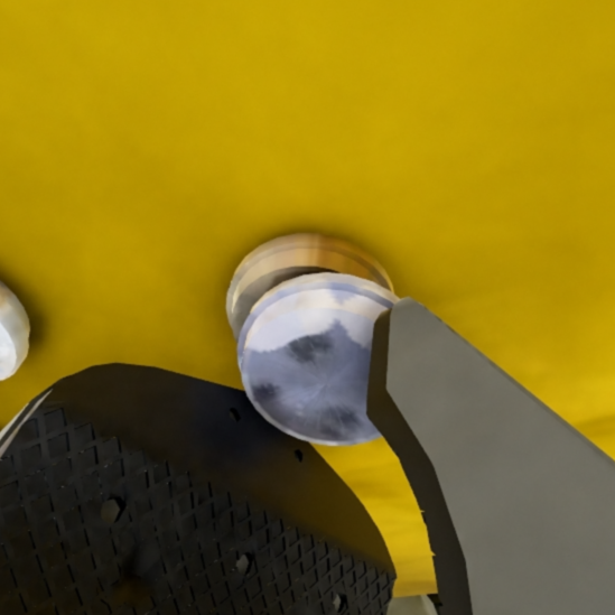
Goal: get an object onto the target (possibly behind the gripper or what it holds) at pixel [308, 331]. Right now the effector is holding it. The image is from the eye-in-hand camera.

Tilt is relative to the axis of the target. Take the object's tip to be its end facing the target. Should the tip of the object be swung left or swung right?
It should be swung left.

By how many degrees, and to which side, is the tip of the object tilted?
4.8° to the right

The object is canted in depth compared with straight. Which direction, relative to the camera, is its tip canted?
Away from the camera

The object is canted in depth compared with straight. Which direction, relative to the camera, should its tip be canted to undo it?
Toward the camera

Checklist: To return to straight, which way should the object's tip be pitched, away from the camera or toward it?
The tip should be pitched 7.1° toward the camera.

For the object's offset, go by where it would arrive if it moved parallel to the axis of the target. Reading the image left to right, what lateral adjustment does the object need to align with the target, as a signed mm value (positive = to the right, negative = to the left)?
-4 mm

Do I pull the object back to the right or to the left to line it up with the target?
left

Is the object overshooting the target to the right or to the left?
right
